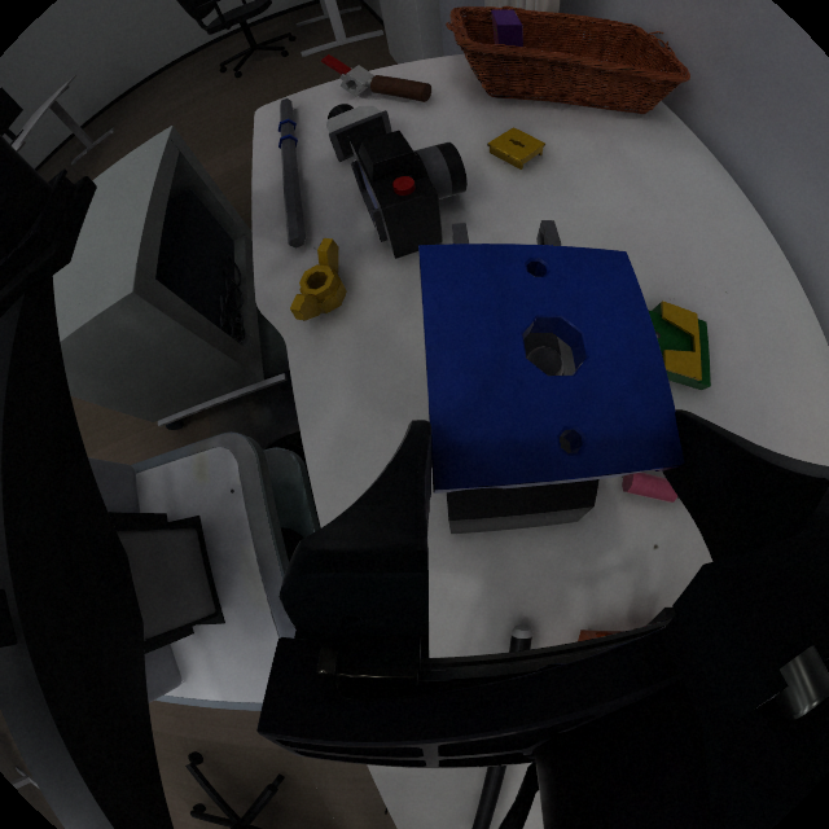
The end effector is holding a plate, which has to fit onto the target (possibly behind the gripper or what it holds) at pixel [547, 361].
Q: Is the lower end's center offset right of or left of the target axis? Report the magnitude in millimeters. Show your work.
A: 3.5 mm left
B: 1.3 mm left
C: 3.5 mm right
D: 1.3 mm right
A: Lower end at (545, 359), target at (547, 361)
Gap along the axis ≈ 11.2 mm
Pushed straight on, it lands at (539, 369)
Its miss has a component of 8.5 px left
Scale that way ≈ 2.41 px/mm
Offset = 8.5 / 2.41 = 3.5 mm
Final answer: A
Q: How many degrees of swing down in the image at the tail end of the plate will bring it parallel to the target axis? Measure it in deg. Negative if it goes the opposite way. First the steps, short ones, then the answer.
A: Lower end at (545, 359)
10 mm back along its center line: (553, 347)
If it were straight, that would be at (551, 349)
The difference has a component of 1.8 px up in the image
At about 2.72 px/mm, that's 1.8 / 2.72 = 0.7 mm
Its tail end leans asin(0.7 / 10) = 4° that way, so its lower end points down in the image
Final answer: 4
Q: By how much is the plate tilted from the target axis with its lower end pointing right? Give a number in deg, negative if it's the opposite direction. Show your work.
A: Lower end at (545, 359)
10 mm back along its center line: (553, 347)
If it were straight, that would be at (551, 349)
The difference has a component of 2.1 px right
At about 2.77 px/mm, that's 2.1 / 2.77 = 0.8 mm
Its tail end leans asin(0.8 / 10) = 5° that way, so its lower end points left
Final answer: -5
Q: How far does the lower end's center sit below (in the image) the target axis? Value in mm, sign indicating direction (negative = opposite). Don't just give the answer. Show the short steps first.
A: Lower end at (545, 359), target at (547, 361)
Gap along the axis ≈ 11.2 mm
Pushed straight on, it lands at (539, 369)
Its miss has a component of 8.6 px down in the image
Scale that way ≈ 2.39 px/mm
Offset = 8.6 / 2.39 = 3.6 mm
Final answer: 3.6
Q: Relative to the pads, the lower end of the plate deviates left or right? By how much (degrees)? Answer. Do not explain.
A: left, 1°
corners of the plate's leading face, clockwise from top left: (419, 264), (615, 267), (666, 470), (433, 493)
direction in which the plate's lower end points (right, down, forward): [0.03, 0.28, 0.96]
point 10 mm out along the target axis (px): (553, 351)
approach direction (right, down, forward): [0.11, 0.22, 0.97]
